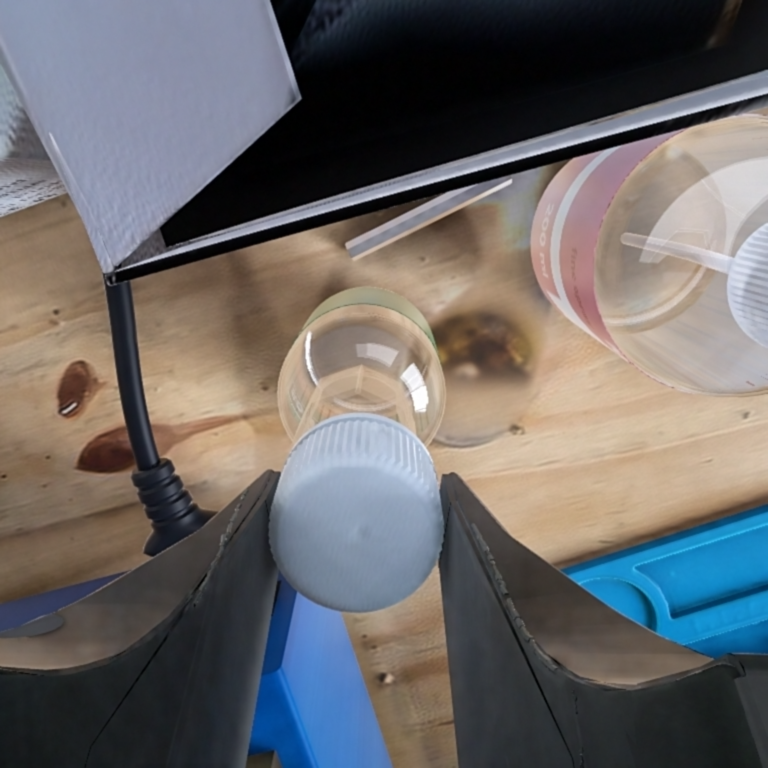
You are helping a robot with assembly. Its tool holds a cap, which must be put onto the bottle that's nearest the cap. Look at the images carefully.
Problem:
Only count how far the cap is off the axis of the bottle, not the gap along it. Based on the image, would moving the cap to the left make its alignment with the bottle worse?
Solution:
No
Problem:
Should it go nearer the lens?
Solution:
Yes
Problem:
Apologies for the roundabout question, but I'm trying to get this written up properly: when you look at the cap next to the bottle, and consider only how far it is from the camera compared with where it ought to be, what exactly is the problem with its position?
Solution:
It's too far from the camera
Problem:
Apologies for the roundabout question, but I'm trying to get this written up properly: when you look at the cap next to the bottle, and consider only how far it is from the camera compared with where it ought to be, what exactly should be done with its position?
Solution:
Move it closer to the camera
